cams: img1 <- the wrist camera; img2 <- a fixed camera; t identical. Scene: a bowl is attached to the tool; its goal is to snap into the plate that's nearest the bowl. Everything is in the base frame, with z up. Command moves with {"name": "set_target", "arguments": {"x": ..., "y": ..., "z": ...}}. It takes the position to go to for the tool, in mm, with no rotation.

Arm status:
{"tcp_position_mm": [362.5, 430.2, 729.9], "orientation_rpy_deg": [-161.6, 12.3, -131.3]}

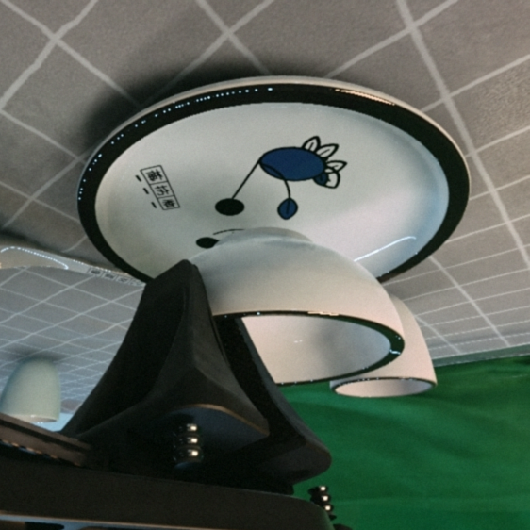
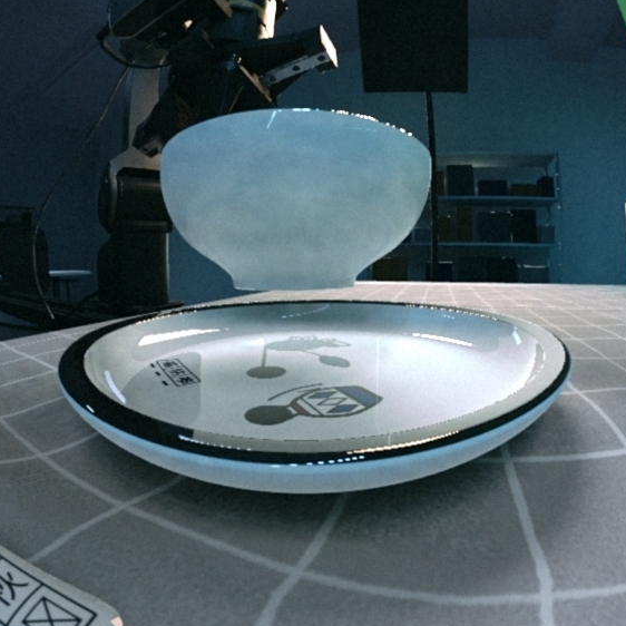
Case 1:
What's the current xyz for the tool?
[362.5, 430.2, 729.9]
